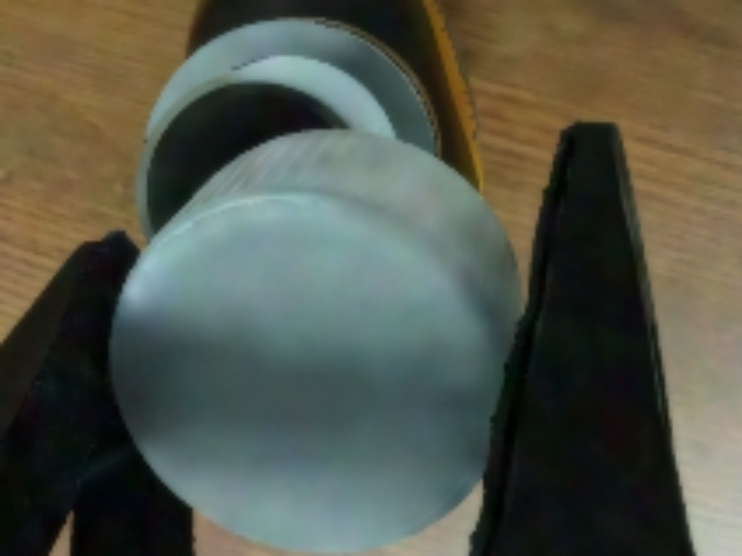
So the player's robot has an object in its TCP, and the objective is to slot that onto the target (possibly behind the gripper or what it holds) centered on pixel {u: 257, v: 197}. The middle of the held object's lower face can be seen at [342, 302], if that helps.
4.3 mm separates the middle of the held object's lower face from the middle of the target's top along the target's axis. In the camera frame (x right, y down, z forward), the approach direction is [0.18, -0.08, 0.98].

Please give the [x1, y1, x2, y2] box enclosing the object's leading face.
[170, 128, 523, 458]
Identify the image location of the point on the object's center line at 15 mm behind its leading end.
[304, 381]
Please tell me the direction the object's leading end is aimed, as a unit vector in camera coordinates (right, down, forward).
[0.24, -0.19, 0.95]
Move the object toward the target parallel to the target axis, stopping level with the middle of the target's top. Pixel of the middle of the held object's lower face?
[348, 289]
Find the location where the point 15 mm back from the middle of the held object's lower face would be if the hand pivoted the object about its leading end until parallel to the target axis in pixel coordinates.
[316, 359]
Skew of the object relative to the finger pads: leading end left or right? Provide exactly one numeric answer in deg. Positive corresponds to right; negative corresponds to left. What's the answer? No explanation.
0.1
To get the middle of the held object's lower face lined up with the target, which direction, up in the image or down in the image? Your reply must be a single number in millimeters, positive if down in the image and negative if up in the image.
-7.8
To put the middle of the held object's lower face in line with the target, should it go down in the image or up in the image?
up
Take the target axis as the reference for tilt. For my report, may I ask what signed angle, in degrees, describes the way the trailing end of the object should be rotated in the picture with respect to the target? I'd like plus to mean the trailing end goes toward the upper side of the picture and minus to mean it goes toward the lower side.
+6.8°
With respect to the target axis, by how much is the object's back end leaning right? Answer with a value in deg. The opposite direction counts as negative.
-3.3
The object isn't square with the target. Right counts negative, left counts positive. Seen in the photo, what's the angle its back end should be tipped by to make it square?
-3.3°
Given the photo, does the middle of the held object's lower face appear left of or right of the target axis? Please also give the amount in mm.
right, 8.0 mm
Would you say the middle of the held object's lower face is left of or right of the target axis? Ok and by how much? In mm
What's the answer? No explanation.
right, 8.0 mm
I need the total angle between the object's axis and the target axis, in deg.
7.6 degrees
